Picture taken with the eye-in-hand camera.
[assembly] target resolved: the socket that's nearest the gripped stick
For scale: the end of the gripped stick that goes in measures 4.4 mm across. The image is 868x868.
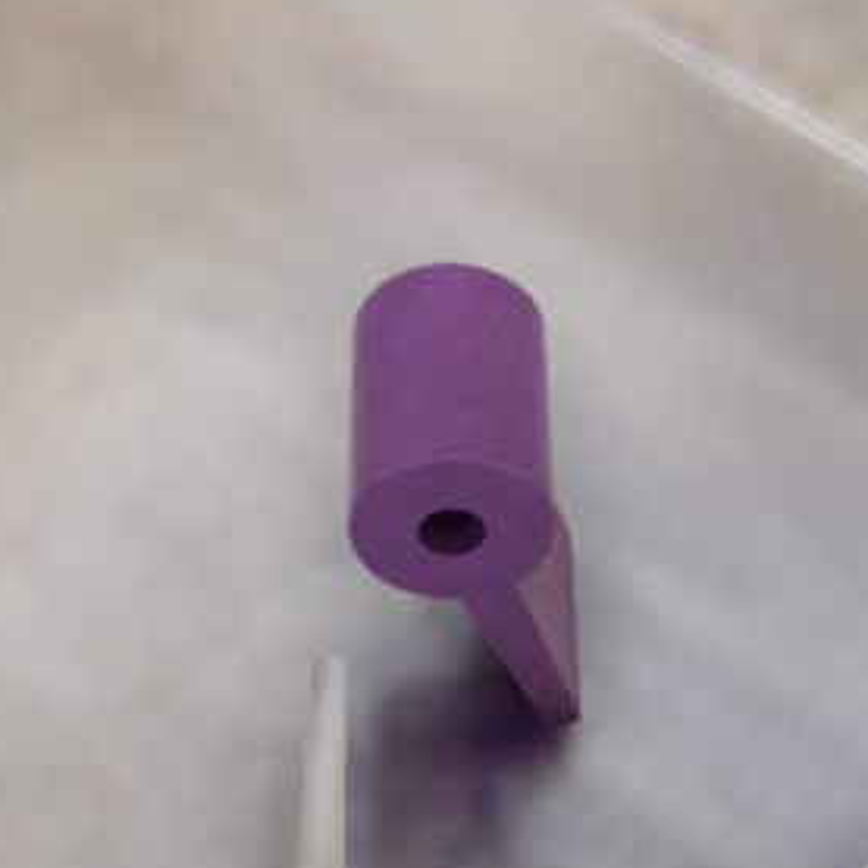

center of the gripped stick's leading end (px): [328, 660]
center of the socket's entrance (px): [451, 532]
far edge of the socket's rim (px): [450, 555]
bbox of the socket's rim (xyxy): [417, 509, 485, 555]
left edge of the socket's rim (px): [417, 531]
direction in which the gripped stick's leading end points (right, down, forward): [-0.02, -0.86, 0.51]
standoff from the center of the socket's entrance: 12 mm
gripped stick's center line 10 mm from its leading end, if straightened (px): [326, 739]
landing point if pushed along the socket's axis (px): [331, 566]
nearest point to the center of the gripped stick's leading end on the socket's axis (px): [452, 626]
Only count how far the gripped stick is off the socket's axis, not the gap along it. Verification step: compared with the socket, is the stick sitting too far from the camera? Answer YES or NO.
YES
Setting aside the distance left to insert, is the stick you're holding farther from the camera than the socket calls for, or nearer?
Farther
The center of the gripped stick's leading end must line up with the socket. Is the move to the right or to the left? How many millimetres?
12 mm right
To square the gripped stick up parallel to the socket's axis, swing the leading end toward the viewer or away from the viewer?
away
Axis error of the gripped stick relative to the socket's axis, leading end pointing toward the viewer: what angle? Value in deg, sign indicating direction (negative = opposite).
+5
